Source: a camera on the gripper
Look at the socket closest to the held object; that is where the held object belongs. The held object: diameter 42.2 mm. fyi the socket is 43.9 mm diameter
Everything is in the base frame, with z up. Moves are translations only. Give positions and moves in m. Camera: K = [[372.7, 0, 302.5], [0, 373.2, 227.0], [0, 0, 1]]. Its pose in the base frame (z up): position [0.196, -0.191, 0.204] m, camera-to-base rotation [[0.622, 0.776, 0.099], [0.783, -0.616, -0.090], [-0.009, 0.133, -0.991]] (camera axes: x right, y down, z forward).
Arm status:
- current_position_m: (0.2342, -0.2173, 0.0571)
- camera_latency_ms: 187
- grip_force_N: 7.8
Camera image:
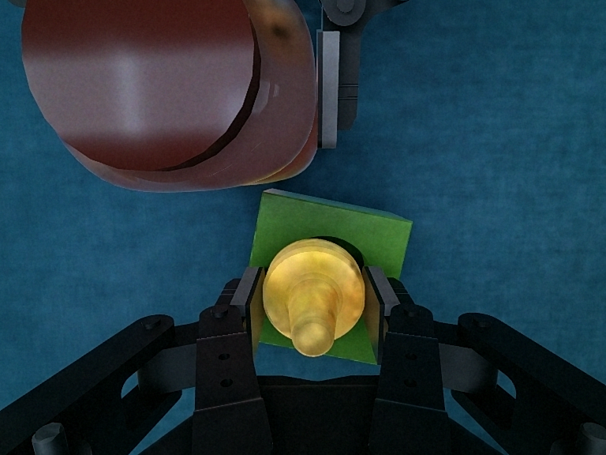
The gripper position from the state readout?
(0.2342, -0.2173, 0.0571)
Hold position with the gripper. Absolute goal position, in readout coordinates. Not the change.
(0.2342, -0.2173, 0.0571)
